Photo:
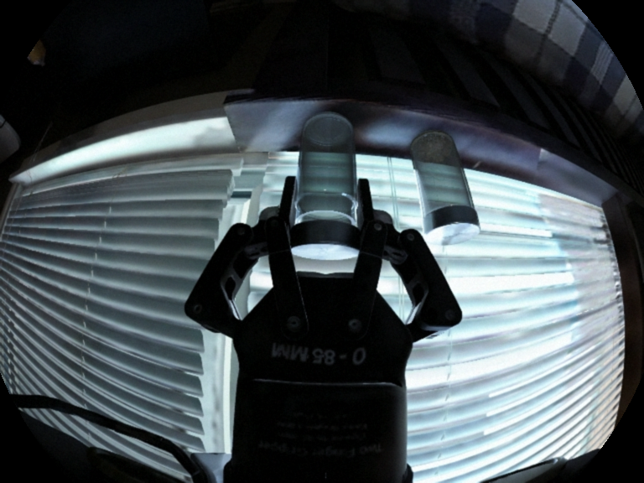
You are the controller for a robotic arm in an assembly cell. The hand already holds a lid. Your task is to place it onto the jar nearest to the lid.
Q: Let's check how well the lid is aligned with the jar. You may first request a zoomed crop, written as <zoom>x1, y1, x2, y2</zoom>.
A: <zoom>280, 150, 400, 270</zoom>
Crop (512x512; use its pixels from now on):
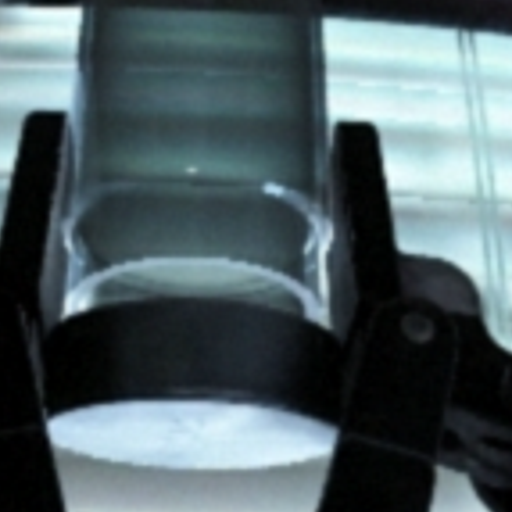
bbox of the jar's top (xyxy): [66, 255, 321, 365]
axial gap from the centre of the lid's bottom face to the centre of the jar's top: 5 mm
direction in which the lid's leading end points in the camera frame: [0.04, -0.96, 0.27]
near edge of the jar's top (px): (194, 255)
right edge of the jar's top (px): (321, 321)
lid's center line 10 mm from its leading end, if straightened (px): (192, 413)
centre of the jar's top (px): (192, 316)
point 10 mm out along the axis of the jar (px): (190, 378)
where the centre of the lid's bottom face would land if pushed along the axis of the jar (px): (195, 319)
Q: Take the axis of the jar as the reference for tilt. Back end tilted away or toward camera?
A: away
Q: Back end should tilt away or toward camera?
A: toward
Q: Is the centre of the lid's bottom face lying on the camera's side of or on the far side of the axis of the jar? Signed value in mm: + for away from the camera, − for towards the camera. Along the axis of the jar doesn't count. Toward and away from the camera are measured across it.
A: 1
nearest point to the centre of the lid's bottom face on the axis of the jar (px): (191, 347)
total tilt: 5°
